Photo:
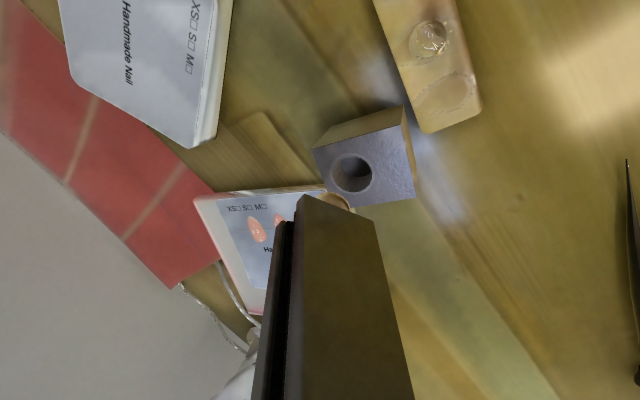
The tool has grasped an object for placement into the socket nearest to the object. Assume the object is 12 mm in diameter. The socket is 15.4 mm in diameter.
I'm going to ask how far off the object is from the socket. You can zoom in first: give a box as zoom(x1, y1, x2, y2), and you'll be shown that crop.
zoom(270, 130, 390, 250)
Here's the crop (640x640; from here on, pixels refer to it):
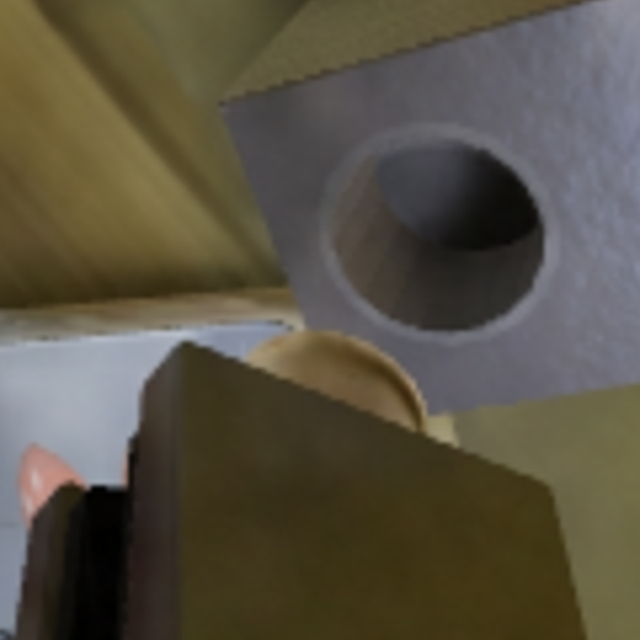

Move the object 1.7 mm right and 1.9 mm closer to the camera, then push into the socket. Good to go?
No. Tilt the object's back end 4.9° closer to the camera, pivoting on its leading end. Then make that move, and push it straight in.

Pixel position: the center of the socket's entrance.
(435, 238)

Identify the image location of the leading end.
(328, 411)

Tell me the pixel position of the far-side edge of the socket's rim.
(396, 322)

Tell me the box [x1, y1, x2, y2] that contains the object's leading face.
[232, 328, 427, 488]

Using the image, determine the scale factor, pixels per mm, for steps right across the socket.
13.9

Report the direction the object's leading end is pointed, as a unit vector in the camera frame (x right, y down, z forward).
[0.28, -0.59, 0.76]

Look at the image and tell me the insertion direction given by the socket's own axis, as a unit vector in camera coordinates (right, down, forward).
[0.29, -0.51, 0.81]

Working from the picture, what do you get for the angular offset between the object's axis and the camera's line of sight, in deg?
41.4°

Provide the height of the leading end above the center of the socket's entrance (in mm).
21.9 mm

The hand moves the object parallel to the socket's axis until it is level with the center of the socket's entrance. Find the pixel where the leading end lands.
(404, 250)
